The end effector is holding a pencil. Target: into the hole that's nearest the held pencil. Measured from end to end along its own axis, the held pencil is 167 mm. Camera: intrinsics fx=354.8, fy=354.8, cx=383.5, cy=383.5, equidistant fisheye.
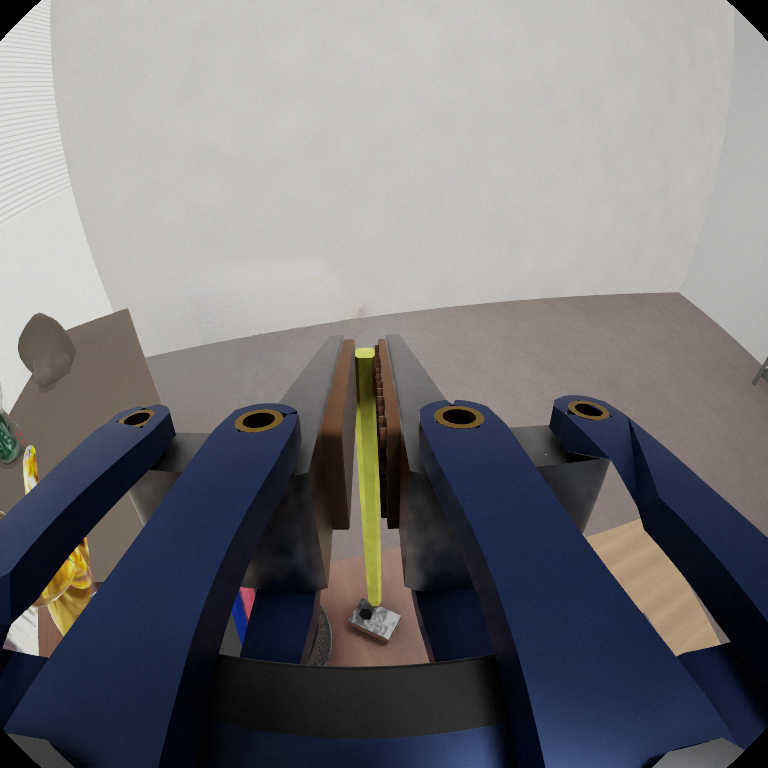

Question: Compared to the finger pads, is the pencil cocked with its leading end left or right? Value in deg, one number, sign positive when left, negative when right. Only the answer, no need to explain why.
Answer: 0
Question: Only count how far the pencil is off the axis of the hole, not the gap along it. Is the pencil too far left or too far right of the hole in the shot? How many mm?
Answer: Right, 6 mm
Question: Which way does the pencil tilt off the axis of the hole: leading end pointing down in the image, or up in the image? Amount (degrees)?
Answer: 12° down
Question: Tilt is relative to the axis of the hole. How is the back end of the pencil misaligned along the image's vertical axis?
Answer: Tilted up
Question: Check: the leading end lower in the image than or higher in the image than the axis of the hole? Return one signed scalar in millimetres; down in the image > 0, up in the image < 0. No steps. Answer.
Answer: -3
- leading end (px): (375,608)
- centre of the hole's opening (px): (365,614)
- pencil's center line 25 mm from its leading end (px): (374,591)
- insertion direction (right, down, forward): [0.00, 0.74, 0.68]
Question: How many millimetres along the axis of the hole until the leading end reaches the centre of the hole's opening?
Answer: Can't tell exactly from nearly end-on: probably 0 to 25 mm. A side view would help.
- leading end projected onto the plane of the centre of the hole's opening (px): (375,610)
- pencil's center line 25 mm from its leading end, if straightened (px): (374,600)
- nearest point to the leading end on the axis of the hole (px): (365,612)
